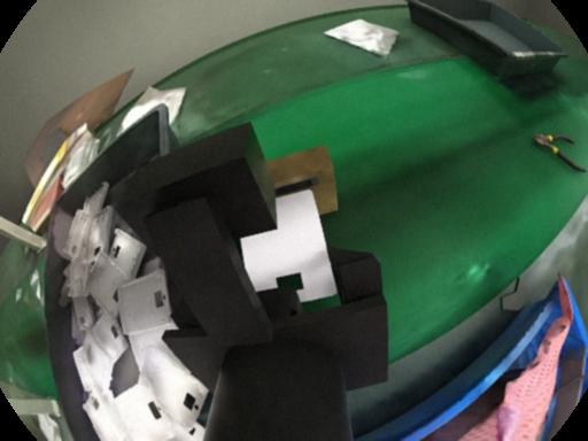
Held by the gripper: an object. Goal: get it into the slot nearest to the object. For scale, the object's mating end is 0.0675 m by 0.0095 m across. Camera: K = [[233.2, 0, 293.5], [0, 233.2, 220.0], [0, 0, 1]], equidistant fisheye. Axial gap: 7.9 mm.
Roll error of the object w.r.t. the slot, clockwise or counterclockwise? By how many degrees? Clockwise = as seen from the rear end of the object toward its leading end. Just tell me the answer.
0°
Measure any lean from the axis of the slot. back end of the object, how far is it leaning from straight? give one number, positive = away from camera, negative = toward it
+7°
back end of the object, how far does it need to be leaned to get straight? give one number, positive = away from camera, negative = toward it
-7°
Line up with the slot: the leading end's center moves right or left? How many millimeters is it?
right, 1 mm
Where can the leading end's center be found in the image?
[274, 200]
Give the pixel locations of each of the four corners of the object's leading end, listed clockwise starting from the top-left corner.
[236, 208], [310, 188], [311, 192], [241, 212]
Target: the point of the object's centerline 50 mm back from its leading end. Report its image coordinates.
[285, 257]
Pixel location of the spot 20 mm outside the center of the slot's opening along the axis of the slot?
[277, 213]
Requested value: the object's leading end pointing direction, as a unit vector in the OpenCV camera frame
[-0.20, -0.93, 0.30]
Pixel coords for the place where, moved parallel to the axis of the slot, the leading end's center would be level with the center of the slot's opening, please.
[272, 192]
